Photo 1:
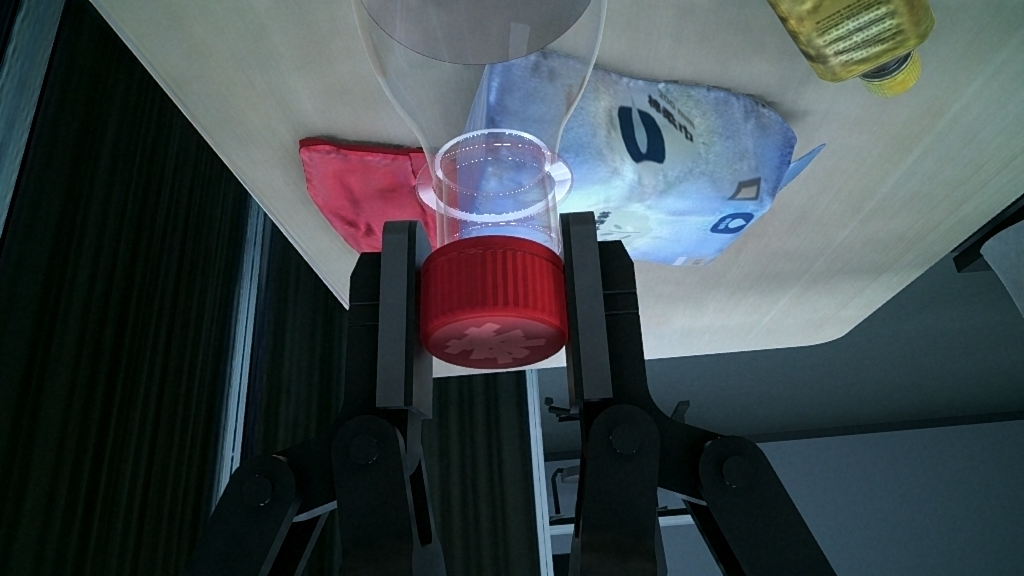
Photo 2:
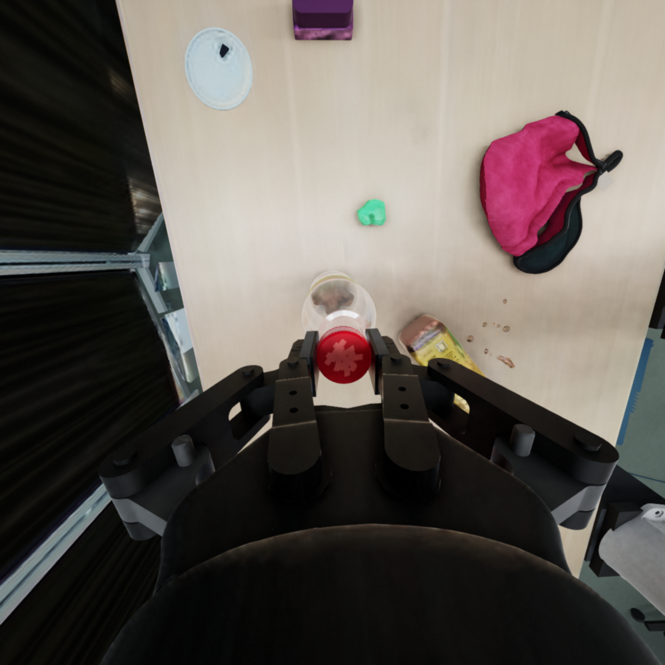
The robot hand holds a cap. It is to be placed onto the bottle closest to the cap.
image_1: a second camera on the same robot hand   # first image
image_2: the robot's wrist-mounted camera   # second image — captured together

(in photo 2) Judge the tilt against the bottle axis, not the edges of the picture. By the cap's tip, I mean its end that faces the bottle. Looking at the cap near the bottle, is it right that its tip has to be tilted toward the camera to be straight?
Yes
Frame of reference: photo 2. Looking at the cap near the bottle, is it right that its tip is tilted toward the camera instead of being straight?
No
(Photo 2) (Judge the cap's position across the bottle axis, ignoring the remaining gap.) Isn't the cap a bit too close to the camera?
No
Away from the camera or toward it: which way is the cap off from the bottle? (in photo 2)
away
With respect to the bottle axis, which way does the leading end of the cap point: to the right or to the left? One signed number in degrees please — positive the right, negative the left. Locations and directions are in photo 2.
1
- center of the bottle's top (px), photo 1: (500, 252)
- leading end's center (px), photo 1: (493, 272)
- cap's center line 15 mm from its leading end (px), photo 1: (494, 339)
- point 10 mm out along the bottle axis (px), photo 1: (503, 299)
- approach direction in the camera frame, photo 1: [-0.07, -0.92, 0.39]
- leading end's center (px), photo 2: (342, 350)
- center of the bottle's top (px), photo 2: (345, 342)
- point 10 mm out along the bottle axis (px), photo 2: (346, 348)
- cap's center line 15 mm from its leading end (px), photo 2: (343, 358)
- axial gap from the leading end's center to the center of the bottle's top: 2.3 mm
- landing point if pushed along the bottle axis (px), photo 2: (342, 349)
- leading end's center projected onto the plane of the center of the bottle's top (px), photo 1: (492, 262)
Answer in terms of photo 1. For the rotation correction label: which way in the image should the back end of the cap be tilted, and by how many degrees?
Right, 2°
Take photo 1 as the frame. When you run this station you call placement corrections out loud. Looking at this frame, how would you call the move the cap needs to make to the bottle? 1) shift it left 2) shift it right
2
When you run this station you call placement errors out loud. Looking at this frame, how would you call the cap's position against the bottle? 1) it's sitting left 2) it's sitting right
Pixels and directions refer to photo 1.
1
